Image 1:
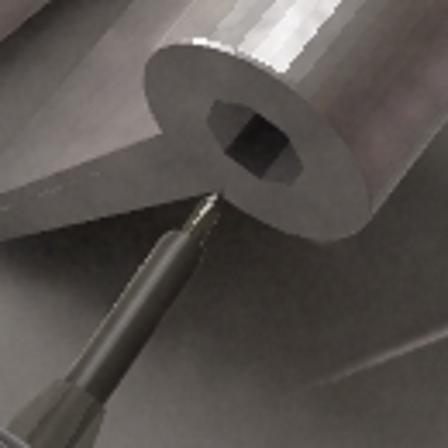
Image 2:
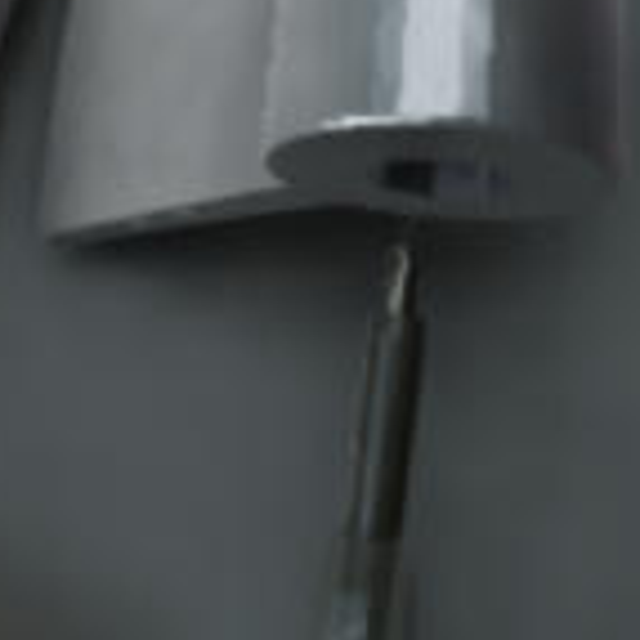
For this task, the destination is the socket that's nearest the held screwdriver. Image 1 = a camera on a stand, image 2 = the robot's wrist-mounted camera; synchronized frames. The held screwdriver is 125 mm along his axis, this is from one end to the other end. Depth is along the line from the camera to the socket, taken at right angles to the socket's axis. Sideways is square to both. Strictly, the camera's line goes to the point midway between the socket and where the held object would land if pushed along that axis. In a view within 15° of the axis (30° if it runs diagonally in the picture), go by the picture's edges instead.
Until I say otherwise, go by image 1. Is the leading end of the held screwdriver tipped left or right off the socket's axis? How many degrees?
Left, 4 degrees

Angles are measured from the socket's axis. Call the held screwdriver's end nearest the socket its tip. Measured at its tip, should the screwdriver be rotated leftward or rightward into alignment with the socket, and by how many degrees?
Rightward, 4°

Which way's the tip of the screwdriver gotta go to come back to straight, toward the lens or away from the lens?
Away

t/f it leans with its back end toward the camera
false

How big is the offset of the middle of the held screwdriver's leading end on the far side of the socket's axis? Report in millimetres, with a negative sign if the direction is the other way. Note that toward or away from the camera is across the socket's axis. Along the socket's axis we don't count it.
+6

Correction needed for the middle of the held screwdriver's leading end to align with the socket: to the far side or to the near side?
Near side
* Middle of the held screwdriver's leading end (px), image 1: [225, 187]
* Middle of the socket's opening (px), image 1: [254, 143]
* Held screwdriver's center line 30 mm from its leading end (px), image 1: [81, 396]
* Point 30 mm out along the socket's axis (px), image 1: [104, 329]
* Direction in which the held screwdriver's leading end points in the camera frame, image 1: [0.54, -0.77, 0.35]
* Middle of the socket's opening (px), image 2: [442, 180]
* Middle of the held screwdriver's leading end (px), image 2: [407, 229]
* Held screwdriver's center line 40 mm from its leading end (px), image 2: [363, 619]
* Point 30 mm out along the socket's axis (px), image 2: [416, 519]
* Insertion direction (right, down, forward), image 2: [0.08, -1.00, -0.05]
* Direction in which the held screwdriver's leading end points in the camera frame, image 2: [0.10, -0.97, -0.24]
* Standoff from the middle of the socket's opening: 4 mm
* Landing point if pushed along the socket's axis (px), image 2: [410, 192]
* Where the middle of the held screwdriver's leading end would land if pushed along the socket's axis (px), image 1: [242, 165]

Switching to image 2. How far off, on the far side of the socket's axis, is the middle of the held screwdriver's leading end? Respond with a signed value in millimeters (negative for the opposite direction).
+5

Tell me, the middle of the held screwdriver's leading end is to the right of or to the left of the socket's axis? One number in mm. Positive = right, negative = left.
-3

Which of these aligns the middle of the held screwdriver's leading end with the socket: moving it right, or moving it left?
Right
